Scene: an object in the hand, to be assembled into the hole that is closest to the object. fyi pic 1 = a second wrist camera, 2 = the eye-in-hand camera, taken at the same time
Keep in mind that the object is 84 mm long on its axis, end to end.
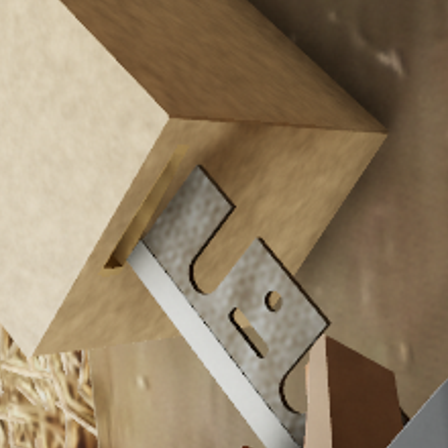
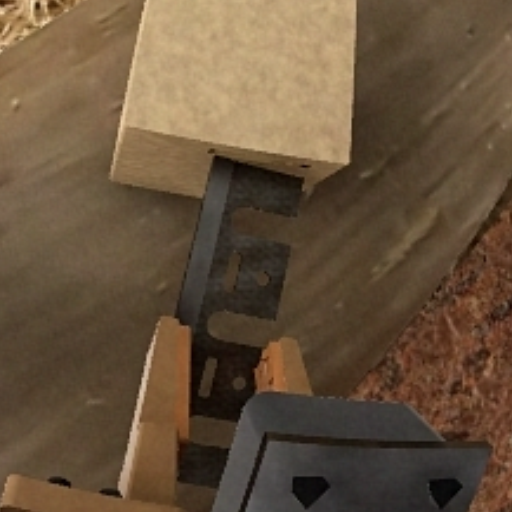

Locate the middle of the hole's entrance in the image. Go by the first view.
(145, 212)
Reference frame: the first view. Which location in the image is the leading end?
(164, 213)
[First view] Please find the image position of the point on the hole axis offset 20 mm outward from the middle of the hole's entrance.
(210, 286)
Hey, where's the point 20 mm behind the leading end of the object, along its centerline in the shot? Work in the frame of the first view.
(226, 293)
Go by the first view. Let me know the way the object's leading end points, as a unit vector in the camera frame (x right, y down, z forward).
[-0.60, -0.69, 0.41]
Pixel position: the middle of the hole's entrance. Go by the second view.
(259, 159)
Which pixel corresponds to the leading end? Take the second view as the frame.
(258, 167)
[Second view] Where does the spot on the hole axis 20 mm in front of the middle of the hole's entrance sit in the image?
(251, 235)
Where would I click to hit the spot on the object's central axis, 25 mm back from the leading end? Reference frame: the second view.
(238, 260)
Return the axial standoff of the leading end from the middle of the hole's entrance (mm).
1.2
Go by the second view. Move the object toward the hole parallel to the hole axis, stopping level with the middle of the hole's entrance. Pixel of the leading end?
(259, 163)
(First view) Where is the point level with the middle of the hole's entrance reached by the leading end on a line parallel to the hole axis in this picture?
(160, 209)
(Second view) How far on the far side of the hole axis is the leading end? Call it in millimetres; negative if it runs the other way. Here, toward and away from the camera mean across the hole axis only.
+3.5
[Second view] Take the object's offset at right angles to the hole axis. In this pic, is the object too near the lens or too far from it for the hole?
Too far
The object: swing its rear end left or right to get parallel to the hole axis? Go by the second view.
right
